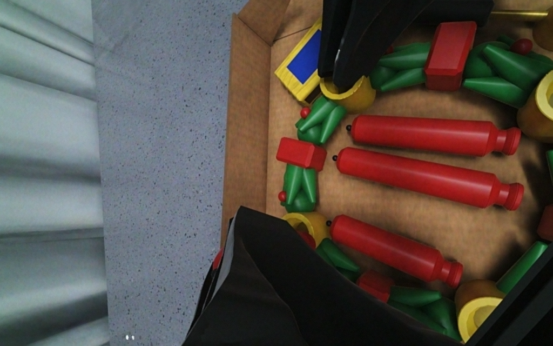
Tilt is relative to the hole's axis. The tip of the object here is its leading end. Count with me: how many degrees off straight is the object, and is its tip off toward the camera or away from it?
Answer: 2.9 degrees, toward the camera.
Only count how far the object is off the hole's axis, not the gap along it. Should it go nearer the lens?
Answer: No
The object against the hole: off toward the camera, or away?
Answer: toward the camera
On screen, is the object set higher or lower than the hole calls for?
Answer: lower
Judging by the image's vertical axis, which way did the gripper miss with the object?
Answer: Down
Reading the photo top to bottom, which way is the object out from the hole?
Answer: Toward the bottom
